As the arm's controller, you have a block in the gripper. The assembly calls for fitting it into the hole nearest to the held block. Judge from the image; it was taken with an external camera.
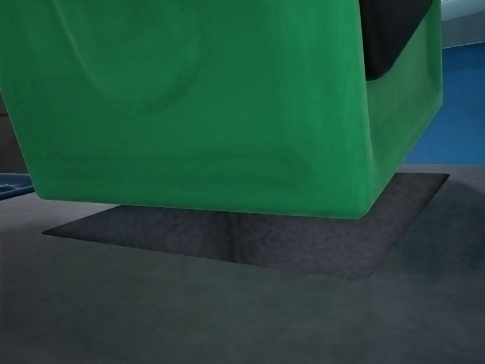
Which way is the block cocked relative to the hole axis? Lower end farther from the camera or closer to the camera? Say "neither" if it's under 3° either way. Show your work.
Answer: Lower end at (259, 151)
20 mm back along its center line: (239, 34)
If it were straight, that would be at (249, 33)
The difference has a component of 1.8 px closer to the camera
At about 0.76 px/mm, that's 1.8 / 0.76 = 2.4 mm
Its back end leans asin(2.4 / 20) = 7° that way, so its lower end points farther from the camera
Final answer: Farther

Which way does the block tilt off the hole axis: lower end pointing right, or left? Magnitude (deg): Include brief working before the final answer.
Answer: Lower end at (259, 151)
20 mm back along its center line: (239, 34)
If it were straight, that would be at (249, 33)
The difference has a component of 9.0 px left
At about 6.0 px/mm, that's 9.0 / 6.0 = 1.5 mm
Its back end leans asin(1.5 / 20) = 4° that way, so its lower end points right
Final answer: Right, 4°

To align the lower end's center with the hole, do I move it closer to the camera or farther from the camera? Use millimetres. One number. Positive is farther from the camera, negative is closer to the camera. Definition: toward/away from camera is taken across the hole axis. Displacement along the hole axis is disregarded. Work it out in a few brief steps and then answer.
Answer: Lower end at (259, 151), hole at (265, 200)
Gap along the axis ≈ 9.0 mm
Pushed straight in, it lands at (263, 199)
Its miss has a component of 0.8 px farther from the camera
Scale that way ≈ 1.3 px/mm
Offset = 0.8 / 1.3 = 0.6 mm
Final answer: -0.6

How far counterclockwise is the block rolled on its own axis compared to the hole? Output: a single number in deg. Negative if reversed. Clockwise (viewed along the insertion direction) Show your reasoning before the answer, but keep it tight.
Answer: Across its lower end, its midline runs from (146, 153) to (418, 148)
Matched to the hole, that would run from (148, 152) to (417, 149)
So it's rolled about 1° counterclockwise
Final answer: +1

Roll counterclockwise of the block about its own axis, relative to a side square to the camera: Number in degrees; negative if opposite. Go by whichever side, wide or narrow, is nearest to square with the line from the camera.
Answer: -31
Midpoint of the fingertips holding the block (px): (229, 75)
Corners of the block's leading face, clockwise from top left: (34, 202), (217, 121), (444, 108), (366, 226)
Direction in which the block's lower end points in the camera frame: [0.16, 0.93, 0.34]
